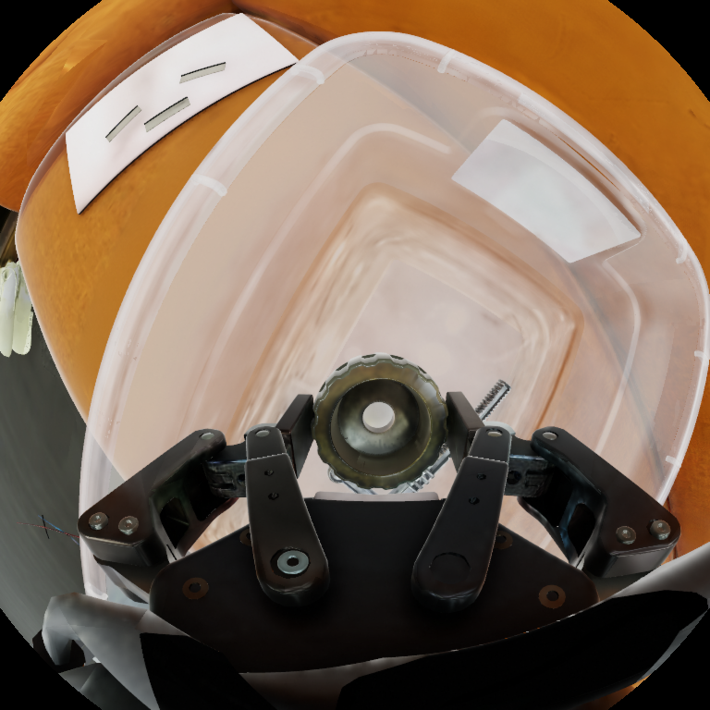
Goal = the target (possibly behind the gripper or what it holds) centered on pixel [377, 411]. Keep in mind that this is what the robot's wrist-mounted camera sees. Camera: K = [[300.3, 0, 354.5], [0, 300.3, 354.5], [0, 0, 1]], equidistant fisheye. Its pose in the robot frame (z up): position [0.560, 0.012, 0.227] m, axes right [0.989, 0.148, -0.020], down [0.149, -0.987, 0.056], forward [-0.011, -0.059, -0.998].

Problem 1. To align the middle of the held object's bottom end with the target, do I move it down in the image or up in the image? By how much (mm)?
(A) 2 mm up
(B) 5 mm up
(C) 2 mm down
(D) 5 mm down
D
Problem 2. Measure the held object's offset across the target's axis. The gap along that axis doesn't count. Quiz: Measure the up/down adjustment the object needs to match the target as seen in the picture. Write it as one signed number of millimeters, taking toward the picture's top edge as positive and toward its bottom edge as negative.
-5 mm
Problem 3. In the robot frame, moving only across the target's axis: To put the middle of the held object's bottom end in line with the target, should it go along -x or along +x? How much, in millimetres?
+x, 2 mm
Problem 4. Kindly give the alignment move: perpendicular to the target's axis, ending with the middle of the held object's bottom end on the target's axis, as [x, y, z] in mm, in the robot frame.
[1.8, -4.7, 0.0]
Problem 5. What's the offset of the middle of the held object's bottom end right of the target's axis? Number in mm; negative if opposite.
-1
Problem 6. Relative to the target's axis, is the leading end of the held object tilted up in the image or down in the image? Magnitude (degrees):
down, 1 degree
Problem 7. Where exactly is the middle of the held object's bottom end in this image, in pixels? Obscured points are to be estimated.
(377, 412)
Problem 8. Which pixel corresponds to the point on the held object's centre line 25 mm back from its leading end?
(380, 426)
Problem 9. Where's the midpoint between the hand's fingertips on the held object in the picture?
(381, 410)
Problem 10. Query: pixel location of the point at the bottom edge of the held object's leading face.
(376, 468)
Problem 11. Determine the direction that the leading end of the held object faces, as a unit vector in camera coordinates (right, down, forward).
[0.02, -0.04, 1.00]
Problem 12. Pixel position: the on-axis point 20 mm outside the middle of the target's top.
(379, 420)
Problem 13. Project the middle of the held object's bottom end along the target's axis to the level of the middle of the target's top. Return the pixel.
(375, 403)
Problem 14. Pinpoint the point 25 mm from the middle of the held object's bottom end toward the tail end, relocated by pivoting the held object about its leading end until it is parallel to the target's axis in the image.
(380, 427)
